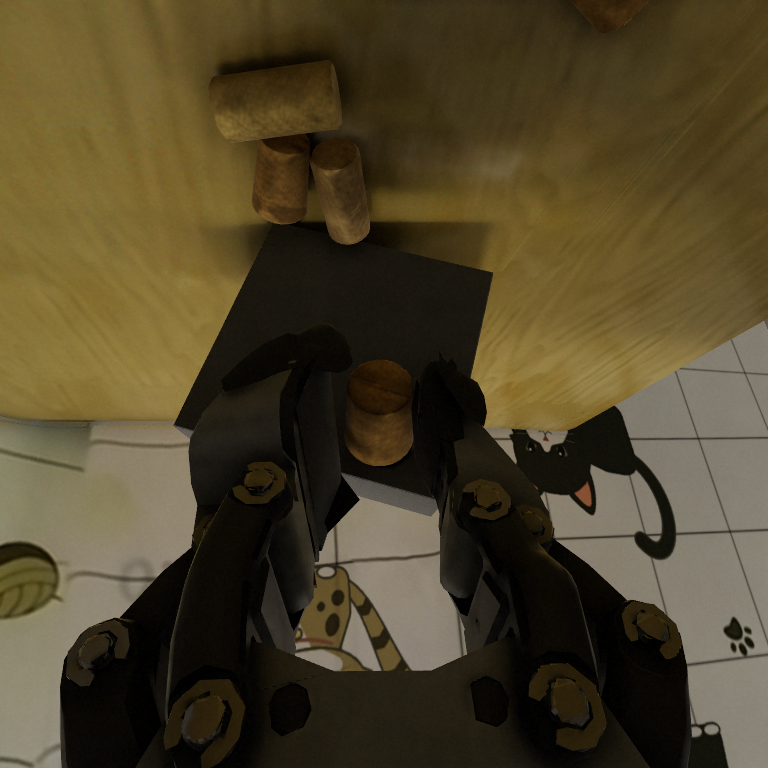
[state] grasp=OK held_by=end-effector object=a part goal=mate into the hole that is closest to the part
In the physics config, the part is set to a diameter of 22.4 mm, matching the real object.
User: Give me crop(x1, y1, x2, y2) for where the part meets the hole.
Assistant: crop(280, 330, 480, 530)
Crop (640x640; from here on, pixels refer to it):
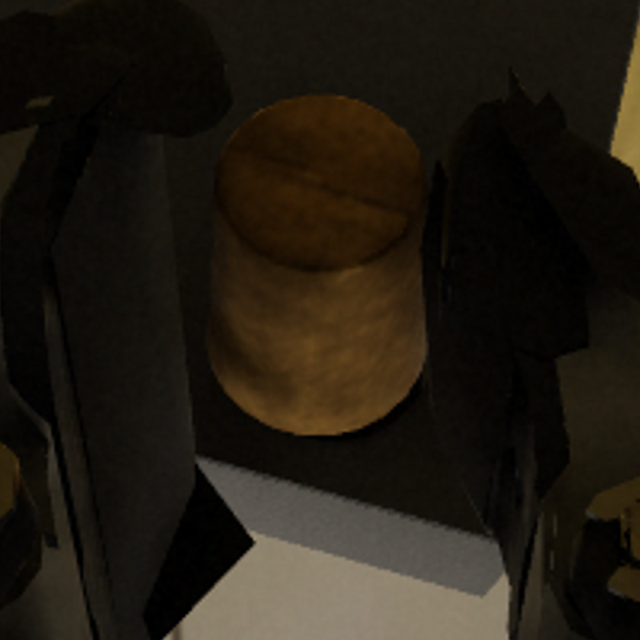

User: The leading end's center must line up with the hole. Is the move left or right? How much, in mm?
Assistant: Right, 1.9 mm

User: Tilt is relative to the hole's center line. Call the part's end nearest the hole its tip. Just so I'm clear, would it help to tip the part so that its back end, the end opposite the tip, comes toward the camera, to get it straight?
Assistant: Yes

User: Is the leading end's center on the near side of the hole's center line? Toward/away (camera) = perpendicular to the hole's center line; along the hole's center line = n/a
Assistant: Yes

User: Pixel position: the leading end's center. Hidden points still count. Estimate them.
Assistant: [317, 333]

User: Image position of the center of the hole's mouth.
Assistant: [334, 342]

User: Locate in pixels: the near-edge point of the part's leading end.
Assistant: [311, 438]

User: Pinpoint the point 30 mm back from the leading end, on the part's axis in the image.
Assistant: [321, 181]

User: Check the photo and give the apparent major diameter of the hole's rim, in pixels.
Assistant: 201 px

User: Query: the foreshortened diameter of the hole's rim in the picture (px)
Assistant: 192 px

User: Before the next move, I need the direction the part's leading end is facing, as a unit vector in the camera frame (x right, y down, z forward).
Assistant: [-0.02, 0.52, 0.85]

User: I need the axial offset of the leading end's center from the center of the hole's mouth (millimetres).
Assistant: 22.0 mm

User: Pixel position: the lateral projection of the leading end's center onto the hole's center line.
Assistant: [338, 279]

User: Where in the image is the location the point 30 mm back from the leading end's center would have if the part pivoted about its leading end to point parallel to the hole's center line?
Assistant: [320, 223]

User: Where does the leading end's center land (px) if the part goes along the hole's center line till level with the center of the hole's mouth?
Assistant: [315, 390]

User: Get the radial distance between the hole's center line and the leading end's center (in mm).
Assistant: 6.2 mm
